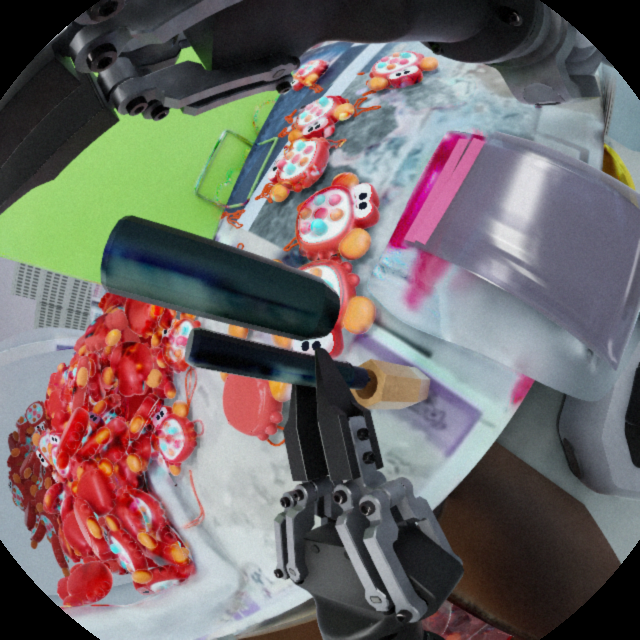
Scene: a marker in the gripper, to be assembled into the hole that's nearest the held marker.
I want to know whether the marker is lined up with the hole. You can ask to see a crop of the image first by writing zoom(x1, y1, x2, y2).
zoom(260, 300, 410, 450)
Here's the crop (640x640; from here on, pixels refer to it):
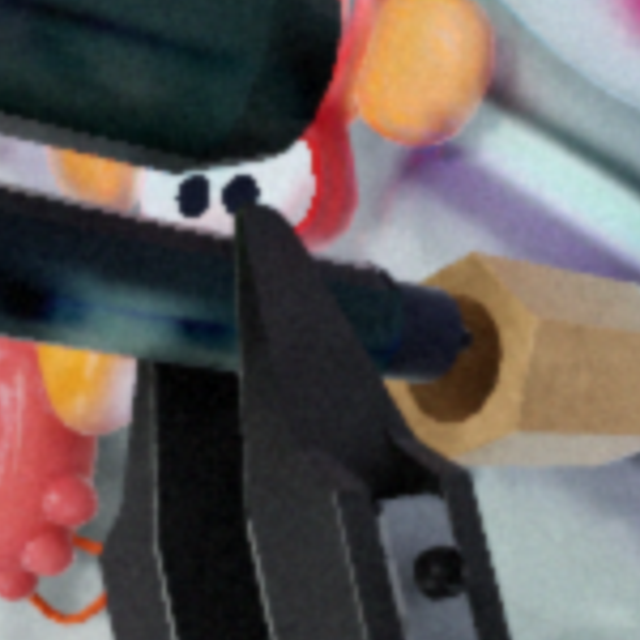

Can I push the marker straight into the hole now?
No. Shift the marker 2.8 mm down in the image and 4.6 mm away from the camera. Then guide it straight in.

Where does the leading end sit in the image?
(468, 341)

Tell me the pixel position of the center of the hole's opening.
(451, 358)

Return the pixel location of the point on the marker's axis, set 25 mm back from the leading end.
(336, 320)

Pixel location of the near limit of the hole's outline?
(501, 365)

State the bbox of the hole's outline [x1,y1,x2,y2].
[405, 294, 501, 423]

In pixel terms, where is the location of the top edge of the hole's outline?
(459, 293)

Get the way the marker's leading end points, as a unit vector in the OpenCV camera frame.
[0.77, 0.25, 0.59]

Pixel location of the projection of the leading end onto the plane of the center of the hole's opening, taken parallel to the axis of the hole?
(478, 342)

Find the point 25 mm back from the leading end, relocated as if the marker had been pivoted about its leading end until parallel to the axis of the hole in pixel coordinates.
(333, 323)
